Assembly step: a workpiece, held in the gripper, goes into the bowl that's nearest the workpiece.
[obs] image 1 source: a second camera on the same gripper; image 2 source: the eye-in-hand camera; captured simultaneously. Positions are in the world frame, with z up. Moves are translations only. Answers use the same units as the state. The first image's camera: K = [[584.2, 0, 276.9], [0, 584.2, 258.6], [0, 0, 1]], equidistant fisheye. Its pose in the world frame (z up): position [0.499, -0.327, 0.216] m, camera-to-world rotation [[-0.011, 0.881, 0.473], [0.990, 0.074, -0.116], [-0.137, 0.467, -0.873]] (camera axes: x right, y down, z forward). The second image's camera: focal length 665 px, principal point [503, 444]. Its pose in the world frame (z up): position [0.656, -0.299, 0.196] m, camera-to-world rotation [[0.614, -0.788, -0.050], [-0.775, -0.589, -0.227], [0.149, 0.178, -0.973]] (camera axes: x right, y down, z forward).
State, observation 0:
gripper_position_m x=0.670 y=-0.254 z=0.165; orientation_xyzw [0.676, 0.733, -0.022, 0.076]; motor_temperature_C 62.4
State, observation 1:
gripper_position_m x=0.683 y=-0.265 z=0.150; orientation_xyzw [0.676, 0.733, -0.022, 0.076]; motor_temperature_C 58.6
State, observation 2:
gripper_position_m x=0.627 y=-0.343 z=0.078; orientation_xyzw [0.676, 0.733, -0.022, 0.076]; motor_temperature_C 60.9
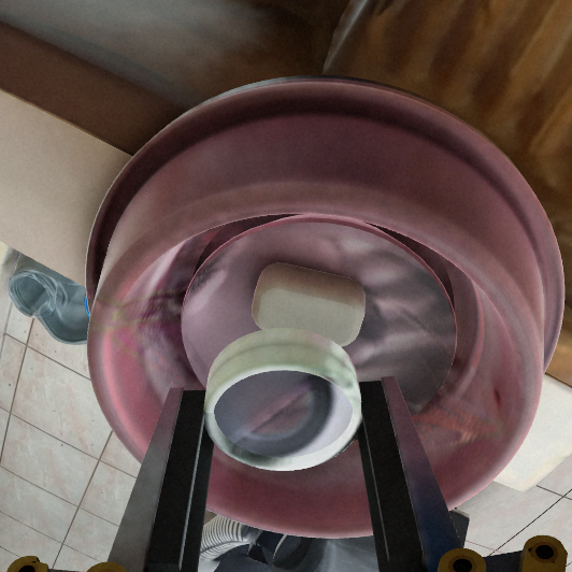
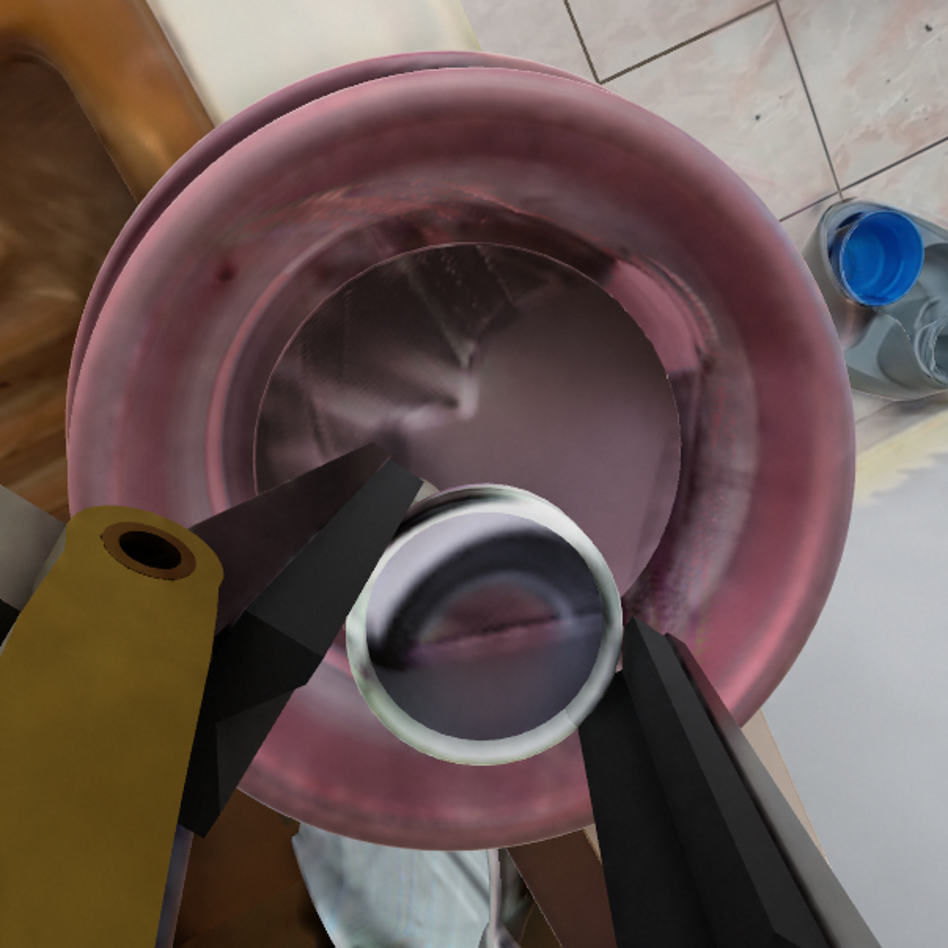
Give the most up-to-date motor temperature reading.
60.9 C
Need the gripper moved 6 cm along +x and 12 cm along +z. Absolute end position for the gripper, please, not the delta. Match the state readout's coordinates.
x=0.687 y=-0.343 z=0.198
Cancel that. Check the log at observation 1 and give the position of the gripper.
x=0.683 y=-0.265 z=0.150
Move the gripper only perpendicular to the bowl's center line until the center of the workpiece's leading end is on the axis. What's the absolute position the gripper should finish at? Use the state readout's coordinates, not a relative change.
x=0.646 y=-0.335 z=0.078
